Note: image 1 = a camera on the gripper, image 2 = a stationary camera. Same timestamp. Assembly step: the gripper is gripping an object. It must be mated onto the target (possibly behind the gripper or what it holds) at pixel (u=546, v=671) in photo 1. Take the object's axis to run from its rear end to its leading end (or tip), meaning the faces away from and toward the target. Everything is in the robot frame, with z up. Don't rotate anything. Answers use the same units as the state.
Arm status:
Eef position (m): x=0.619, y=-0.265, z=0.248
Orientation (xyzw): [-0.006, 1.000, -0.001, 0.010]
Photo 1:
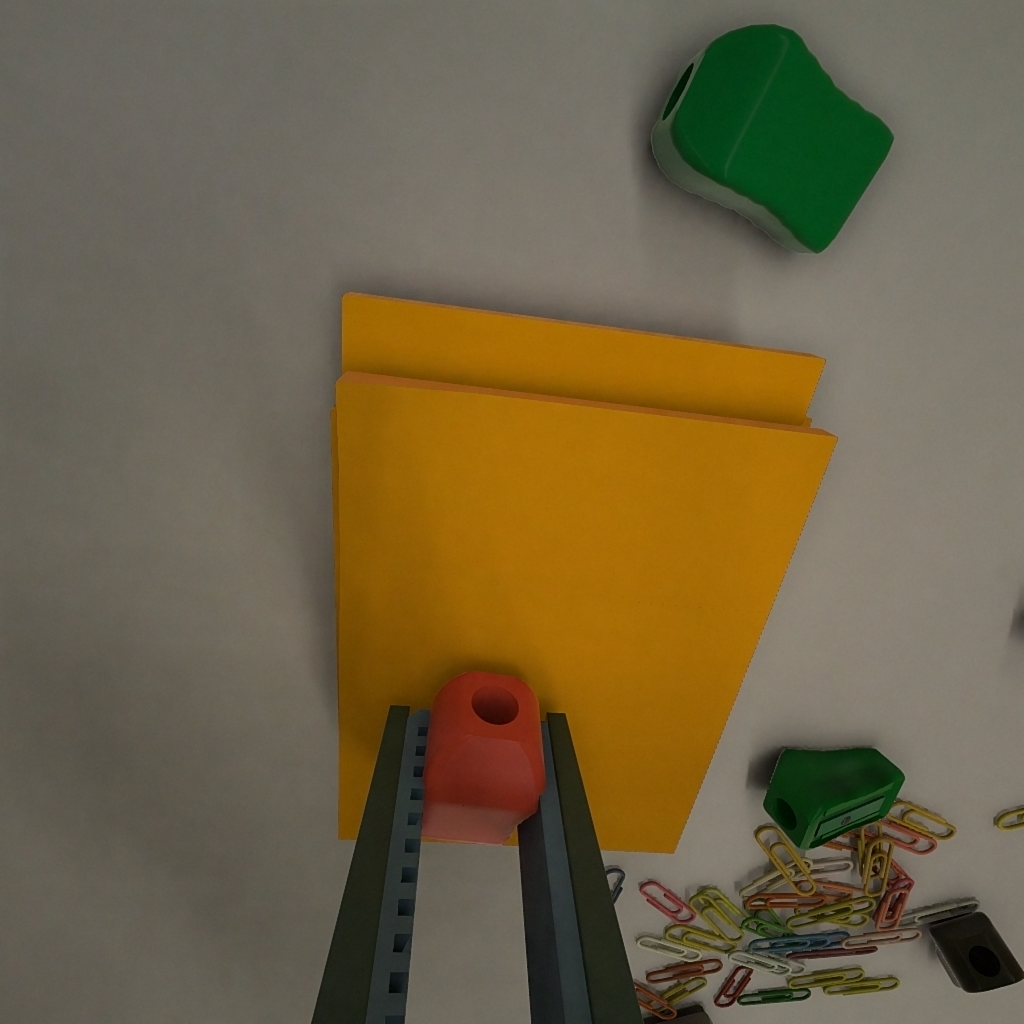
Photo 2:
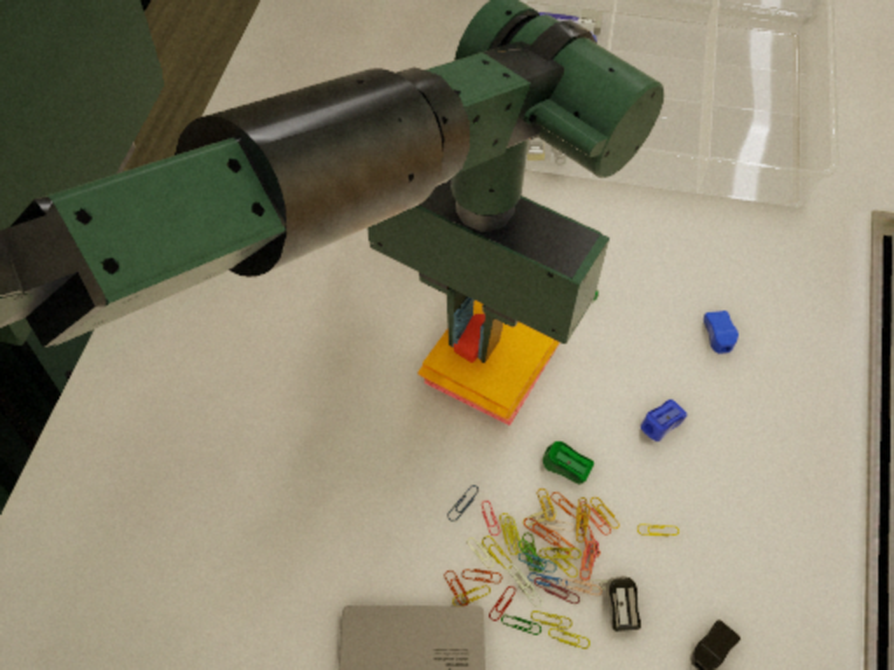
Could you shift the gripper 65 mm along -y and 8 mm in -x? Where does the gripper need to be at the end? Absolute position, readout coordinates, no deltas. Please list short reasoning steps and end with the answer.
Now at x=0.619, y=-0.265, z=0.248
Move by x=-0.008, y=-0.065, z=0.000
x: 0.619 - 0.008 = 0.611
y: -0.265 - 0.065 = -0.330
z: 0.248 + 0.000 = 0.248
Answer: x=0.611, y=-0.330, z=0.248
